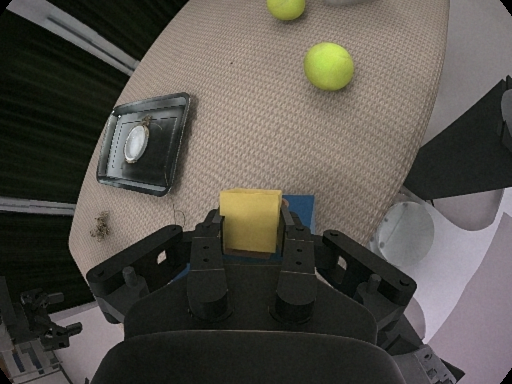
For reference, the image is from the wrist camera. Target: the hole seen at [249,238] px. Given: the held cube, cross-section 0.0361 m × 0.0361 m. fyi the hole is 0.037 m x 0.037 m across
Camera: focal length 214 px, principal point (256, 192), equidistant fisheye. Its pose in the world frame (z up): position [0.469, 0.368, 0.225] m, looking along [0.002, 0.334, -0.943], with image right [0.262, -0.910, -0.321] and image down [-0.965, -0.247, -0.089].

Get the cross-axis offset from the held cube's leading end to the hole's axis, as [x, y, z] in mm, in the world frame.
[6.7, 12.3, -16.7]
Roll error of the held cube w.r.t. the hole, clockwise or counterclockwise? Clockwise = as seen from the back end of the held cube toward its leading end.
Counterclockwise
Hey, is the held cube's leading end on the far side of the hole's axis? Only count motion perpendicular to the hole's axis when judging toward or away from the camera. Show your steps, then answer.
Leading end at (252, 242), hole at (249, 238)
Gap along the axis ≈ 12.0 mm
Pushed straight in, it lands at (254, 255)
Its miss has a component of 16.9 px towards the camera
Scale that way ≈ 0.78 px/mm
Offset = 16.9 / 0.78 = 21.7 mm
Answer: No
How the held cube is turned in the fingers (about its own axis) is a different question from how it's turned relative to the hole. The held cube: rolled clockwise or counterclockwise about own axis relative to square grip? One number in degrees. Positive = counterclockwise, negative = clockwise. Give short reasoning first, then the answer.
Across its leading end, its midline runs from (227, 239) to (277, 244)
Square in the fingers, that would run from (226, 241) to (277, 242)
So it's rolled about 10° clockwise
Answer: -10
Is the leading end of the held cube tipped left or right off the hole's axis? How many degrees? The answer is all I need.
Left, 11 degrees
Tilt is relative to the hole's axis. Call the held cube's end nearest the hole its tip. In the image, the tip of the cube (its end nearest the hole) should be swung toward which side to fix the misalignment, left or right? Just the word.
right
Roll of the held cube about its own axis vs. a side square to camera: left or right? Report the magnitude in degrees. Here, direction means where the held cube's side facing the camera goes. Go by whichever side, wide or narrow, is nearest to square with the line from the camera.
Left, 10 degrees
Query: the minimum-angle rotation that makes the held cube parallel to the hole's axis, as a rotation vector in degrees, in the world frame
[3, -20, 3]
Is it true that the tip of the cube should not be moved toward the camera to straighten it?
Yes
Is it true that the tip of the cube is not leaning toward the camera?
No
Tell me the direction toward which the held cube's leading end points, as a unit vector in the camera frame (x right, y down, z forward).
[-0.04, 1.00, 0.08]
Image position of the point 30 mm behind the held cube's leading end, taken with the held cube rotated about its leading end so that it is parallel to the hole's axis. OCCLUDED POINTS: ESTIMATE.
(245, 204)
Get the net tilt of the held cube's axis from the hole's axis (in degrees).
21 degrees
